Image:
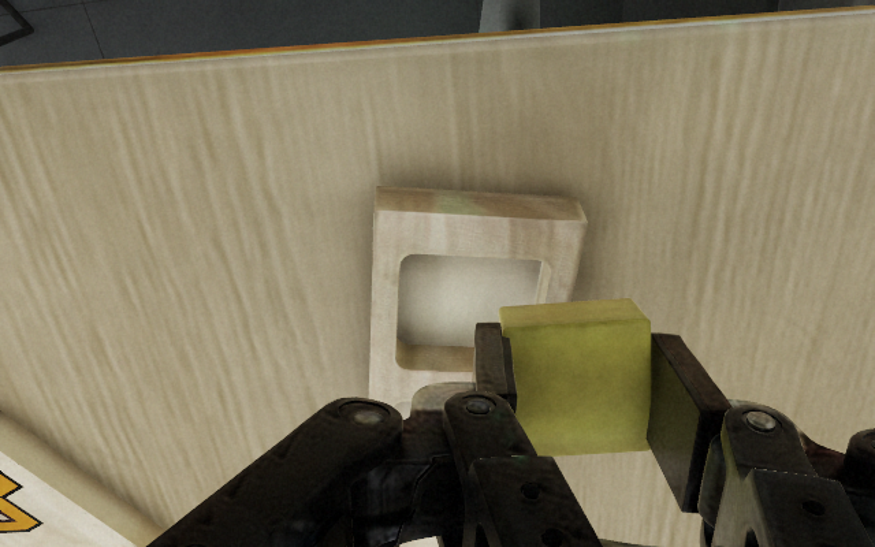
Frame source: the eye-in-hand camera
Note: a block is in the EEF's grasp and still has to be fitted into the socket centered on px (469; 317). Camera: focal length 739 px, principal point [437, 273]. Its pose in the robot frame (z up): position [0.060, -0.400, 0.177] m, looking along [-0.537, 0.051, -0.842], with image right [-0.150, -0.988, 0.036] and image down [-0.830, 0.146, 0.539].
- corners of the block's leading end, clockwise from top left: [497, 305], [632, 296], [634, 418], [505, 426]
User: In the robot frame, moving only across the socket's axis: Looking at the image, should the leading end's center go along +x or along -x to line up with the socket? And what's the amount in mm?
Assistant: -x, 3 mm
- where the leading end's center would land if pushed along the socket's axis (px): [548, 297]
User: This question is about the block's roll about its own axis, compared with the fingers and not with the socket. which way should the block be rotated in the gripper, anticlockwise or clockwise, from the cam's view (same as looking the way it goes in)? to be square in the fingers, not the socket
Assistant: clockwise
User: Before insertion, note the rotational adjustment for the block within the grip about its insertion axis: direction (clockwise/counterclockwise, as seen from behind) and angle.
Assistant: Clockwise, 7°
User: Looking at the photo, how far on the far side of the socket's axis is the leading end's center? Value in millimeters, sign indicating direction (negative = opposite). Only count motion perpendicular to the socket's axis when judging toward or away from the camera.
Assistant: -2
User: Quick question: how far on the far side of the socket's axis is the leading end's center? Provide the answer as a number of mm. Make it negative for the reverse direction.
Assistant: -2
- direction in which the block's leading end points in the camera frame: [0.02, -0.25, 0.97]
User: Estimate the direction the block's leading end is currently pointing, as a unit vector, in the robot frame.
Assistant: [-0.32, -0.01, -0.95]
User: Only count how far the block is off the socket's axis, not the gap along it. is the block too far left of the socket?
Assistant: no
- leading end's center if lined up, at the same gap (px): [477, 385]
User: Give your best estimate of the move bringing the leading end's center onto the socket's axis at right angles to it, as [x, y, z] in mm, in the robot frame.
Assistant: [-3.1, 21.8, 0.0]
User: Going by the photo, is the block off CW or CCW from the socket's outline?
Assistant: It's off 9° CCW.
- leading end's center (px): [567, 362]
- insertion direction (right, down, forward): [-0.04, -0.54, 0.84]
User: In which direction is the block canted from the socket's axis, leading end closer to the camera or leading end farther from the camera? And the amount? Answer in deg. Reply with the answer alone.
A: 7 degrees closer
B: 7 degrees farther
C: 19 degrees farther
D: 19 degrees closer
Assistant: C
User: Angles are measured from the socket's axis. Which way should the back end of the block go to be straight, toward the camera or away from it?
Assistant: Away from the camera, by 19°.
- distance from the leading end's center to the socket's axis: 22 mm
